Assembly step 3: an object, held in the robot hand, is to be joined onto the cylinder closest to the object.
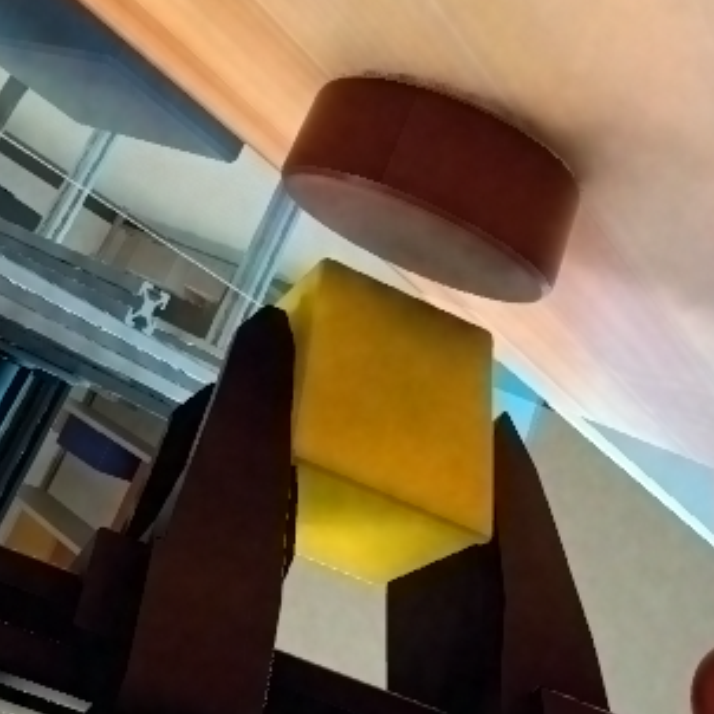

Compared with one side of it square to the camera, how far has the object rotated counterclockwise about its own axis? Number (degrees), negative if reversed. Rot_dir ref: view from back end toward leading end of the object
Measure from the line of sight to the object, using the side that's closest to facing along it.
-26
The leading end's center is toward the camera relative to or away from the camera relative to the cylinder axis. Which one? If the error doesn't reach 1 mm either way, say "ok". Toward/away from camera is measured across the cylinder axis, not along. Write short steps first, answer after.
Leading end at [364, 330], cylinder at [405, 242]
Gap along the axis ≈ 11.8 mm
Pushed straight on, it lands at [392, 261]
Its miss has a component of 22.9 px away from the camera
Scale that way ≈ 1.35 px/mm
Offset = 22.9 / 1.35 = 17.0 mm
So: Away
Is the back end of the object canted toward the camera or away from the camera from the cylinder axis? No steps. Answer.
Toward
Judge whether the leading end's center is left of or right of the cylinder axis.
Left
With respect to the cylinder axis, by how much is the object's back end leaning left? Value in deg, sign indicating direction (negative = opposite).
-13
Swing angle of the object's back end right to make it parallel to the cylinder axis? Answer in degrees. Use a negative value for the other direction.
-13
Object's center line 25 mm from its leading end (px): [344, 496]
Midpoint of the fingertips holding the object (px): [351, 397]
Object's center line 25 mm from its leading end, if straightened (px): [299, 493]
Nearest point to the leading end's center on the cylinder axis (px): [375, 319]
